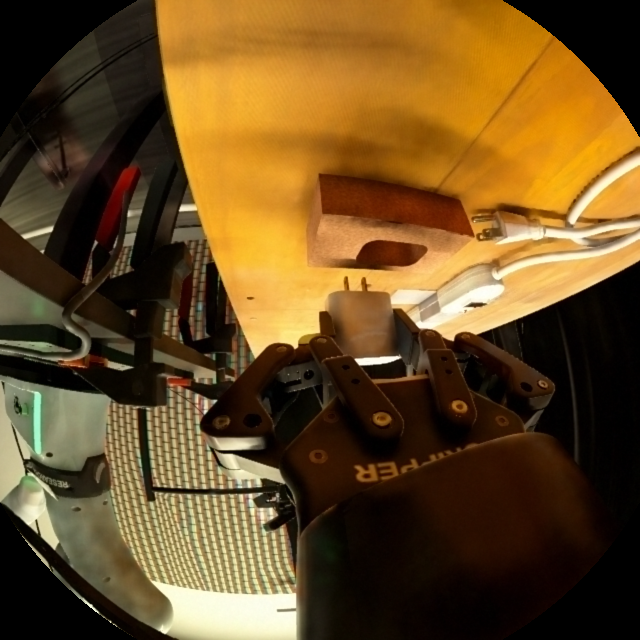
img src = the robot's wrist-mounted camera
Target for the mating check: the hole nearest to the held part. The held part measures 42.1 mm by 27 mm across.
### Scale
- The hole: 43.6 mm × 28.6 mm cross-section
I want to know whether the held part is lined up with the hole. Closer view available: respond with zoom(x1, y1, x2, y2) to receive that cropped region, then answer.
zoom(270, 190, 490, 410)
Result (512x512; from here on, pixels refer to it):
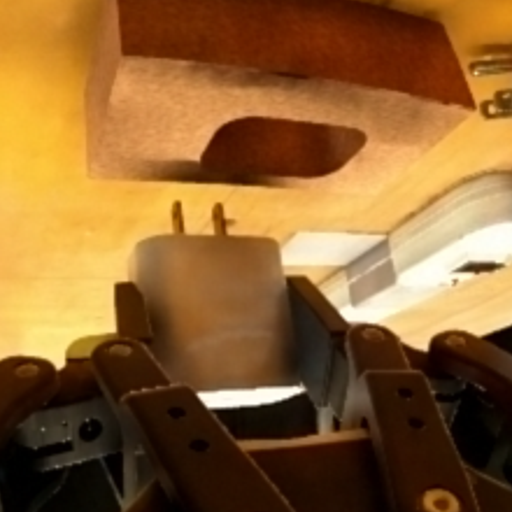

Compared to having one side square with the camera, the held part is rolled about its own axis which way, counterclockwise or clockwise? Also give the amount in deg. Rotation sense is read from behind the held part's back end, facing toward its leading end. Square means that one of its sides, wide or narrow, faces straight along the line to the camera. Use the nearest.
Clockwise, 21°

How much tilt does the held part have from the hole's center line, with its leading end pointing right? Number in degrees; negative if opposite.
-1

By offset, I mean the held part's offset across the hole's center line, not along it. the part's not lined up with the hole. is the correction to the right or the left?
to the right

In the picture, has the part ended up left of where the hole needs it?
Yes

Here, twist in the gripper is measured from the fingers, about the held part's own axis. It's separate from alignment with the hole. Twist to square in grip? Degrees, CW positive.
-10°

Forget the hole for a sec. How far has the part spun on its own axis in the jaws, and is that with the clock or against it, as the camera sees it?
10 degrees with the clock

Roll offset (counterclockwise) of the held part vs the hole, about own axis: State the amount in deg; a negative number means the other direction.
-1

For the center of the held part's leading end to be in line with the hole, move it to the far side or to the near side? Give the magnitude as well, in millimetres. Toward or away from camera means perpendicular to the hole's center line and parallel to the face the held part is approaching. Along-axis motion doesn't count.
Near side, 18.0 mm

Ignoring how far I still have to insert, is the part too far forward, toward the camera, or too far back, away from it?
It's too far back.

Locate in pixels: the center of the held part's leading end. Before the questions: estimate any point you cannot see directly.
[196, 203]

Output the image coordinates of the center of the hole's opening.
[284, 150]

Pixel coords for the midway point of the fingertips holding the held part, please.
[209, 307]

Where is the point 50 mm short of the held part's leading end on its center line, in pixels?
[216, 372]

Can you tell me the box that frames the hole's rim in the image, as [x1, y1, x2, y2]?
[199, 116, 366, 178]

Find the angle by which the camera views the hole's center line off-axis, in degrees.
61°

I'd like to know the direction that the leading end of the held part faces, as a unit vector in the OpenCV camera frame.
[-0.07, -0.95, 0.30]

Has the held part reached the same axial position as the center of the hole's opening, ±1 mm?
No

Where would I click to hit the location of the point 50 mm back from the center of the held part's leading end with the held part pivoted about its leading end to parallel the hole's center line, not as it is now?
[214, 373]

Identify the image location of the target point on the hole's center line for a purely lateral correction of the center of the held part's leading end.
[287, 161]

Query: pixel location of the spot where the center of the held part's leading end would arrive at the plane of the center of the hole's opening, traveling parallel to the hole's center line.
[194, 193]
